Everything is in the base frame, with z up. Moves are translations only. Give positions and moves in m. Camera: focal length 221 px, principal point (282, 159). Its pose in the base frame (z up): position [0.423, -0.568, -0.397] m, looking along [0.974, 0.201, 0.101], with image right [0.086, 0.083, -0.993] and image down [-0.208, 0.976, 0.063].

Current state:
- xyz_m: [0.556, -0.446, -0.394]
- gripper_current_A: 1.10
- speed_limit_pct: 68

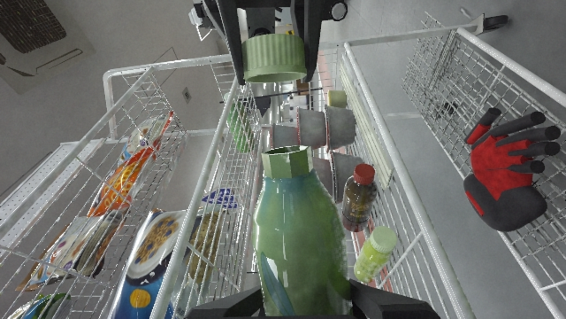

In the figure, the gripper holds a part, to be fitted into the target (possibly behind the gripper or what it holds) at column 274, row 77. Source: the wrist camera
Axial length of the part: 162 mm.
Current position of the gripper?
[0.556, -0.446, -0.394]
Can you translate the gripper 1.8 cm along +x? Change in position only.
[0.018, 0.000, 0.000]
